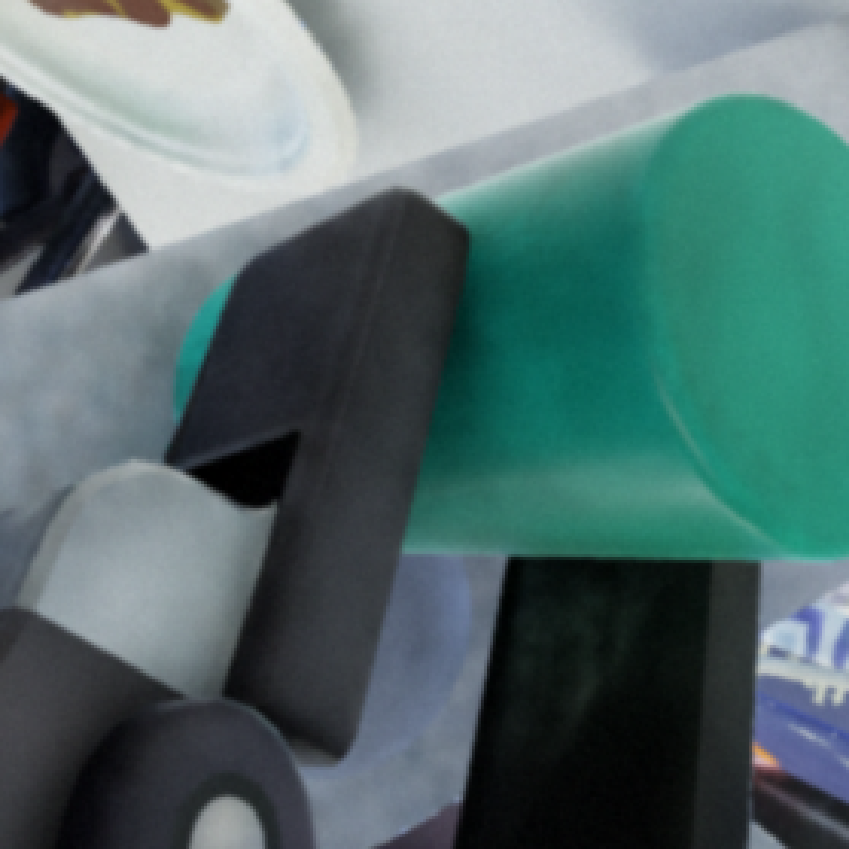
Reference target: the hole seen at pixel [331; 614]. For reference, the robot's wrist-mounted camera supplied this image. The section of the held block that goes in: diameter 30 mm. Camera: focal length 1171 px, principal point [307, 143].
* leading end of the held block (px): [298, 400]
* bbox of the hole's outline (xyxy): [181, 459, 470, 778]
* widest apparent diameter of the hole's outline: 321 px
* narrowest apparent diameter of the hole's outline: 287 px
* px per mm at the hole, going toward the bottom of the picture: 10.1
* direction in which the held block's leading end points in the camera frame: [-0.54, 0.26, 0.80]
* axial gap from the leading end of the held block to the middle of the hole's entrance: 0.0065 m
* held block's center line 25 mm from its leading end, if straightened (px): [378, 392]
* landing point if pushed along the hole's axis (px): [282, 401]
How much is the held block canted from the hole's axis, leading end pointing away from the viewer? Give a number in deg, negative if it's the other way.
-15
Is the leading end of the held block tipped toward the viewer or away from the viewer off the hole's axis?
toward
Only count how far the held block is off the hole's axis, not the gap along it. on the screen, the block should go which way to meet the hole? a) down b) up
a
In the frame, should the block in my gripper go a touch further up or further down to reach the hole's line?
down
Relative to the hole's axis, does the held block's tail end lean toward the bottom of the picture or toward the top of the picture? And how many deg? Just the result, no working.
7° up
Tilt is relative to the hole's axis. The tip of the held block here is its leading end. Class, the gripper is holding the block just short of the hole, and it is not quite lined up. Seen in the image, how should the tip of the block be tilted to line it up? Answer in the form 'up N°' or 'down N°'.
up 7°
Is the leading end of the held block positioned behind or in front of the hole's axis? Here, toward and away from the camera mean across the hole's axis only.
in front
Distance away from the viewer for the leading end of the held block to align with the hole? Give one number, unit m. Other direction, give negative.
0.0099
